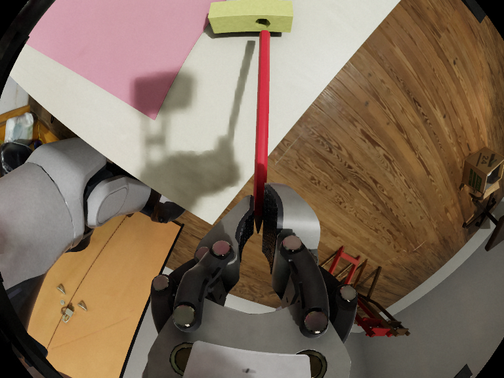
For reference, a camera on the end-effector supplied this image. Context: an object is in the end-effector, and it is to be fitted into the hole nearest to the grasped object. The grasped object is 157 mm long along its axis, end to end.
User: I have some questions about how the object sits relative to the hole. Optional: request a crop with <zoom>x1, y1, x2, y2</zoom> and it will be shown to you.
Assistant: <zoom>220, 0, 320, 100</zoom>
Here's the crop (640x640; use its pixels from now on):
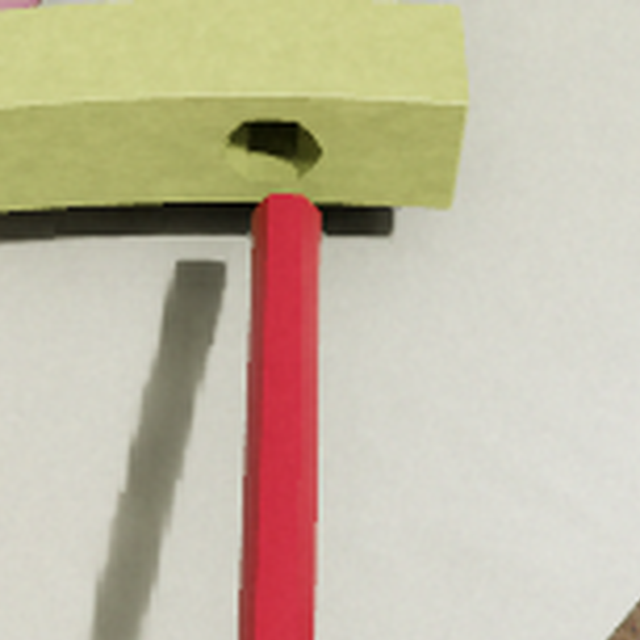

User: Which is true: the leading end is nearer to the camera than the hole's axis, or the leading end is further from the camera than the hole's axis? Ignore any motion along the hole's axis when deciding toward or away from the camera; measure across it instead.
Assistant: Further

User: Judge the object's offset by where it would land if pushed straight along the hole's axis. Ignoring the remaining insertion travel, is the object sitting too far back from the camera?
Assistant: Yes.

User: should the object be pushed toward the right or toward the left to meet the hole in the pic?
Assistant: toward the left

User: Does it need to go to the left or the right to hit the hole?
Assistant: left

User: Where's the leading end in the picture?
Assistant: [286, 212]

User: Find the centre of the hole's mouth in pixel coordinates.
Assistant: [271, 151]

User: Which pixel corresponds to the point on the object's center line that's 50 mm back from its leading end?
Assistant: [279, 529]

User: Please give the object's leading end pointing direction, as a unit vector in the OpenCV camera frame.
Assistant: [0.04, -1.00, -0.03]

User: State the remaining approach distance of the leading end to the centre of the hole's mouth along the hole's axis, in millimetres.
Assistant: 10.2 mm

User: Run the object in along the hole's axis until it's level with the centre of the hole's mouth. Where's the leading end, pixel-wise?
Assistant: [287, 159]
